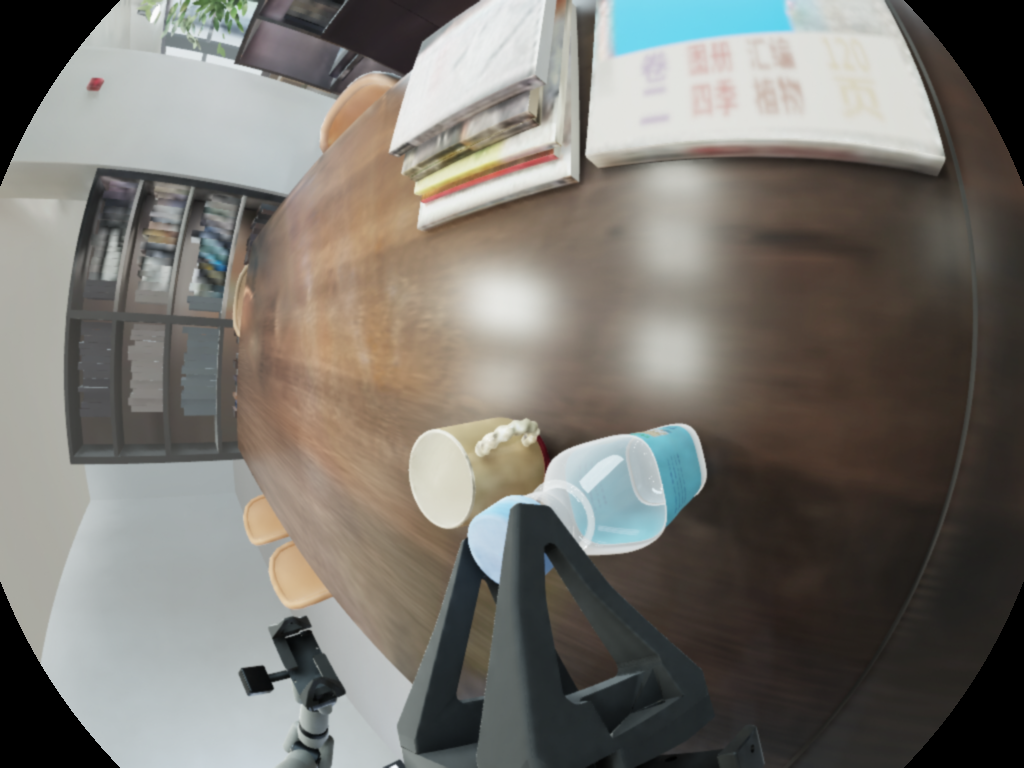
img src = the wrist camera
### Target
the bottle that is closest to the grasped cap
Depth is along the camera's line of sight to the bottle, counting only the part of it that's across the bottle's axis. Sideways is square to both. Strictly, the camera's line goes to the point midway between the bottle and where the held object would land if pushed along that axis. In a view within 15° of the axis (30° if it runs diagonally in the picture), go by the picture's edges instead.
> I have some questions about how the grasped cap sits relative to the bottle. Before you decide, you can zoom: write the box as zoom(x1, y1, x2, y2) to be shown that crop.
zoom(470, 470, 600, 600)
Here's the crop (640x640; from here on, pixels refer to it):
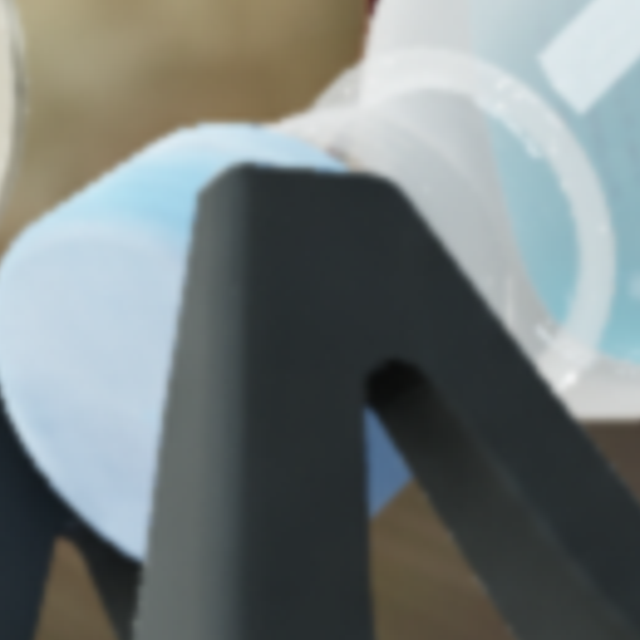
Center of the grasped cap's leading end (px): (282, 310)
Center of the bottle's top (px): (314, 296)
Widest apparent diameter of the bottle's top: 350 px
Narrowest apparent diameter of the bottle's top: 264 px
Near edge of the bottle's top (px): (445, 238)
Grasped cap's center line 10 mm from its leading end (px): (199, 377)
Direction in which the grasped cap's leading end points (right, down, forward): [0.59, -0.18, 0.79]
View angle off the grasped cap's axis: 47°
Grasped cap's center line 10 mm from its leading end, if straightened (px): (189, 349)
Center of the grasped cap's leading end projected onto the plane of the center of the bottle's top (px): (322, 292)
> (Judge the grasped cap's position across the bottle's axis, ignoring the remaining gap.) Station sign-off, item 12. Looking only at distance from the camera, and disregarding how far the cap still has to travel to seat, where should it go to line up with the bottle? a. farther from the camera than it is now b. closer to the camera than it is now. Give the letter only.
a
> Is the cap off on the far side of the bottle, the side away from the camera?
No
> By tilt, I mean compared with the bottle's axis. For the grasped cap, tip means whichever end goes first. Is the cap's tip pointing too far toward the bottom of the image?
No
